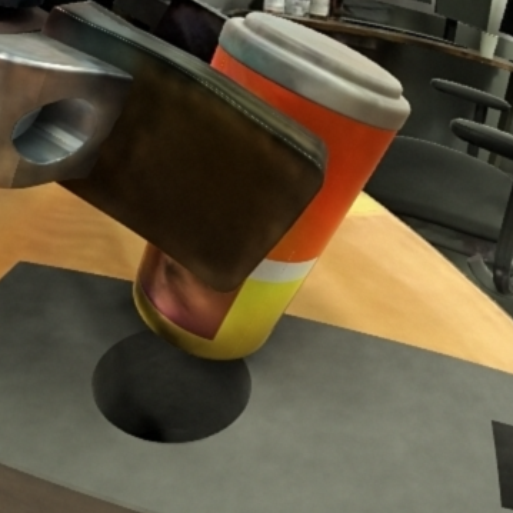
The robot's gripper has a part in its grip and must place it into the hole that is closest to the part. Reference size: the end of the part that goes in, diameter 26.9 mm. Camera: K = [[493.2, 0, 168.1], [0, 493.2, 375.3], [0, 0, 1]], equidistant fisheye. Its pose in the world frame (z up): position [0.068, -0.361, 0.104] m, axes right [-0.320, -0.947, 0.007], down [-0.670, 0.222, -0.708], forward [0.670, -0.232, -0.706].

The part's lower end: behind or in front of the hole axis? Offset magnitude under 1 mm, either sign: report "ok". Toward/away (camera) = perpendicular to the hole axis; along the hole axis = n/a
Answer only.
Behind
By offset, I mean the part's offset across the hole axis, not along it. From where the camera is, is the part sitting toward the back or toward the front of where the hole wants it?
back
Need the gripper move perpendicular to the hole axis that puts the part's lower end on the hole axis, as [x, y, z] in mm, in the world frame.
[-11.1, 9.7, 0.0]
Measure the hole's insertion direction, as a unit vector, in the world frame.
[0.00, 0.00, -1.00]
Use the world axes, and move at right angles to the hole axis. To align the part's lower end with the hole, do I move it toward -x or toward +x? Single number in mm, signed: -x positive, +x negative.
11.1
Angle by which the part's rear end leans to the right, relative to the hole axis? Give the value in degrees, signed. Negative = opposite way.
17
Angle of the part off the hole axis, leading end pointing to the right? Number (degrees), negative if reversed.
-17
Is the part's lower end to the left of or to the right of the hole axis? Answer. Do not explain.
Right
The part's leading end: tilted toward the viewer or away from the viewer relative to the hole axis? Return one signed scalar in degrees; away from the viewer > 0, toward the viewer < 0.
6
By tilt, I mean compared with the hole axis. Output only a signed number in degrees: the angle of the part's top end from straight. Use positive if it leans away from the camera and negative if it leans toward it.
-6
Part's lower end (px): [202, 305]
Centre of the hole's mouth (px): [171, 378]
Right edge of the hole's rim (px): [252, 382]
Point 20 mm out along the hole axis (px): [173, 281]
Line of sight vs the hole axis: 45°
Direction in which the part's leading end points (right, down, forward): [-0.29, 0.59, 0.76]
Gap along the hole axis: 5.5 mm
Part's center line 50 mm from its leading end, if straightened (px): [216, 20]
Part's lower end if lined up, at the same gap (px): [172, 355]
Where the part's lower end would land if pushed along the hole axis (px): [200, 328]
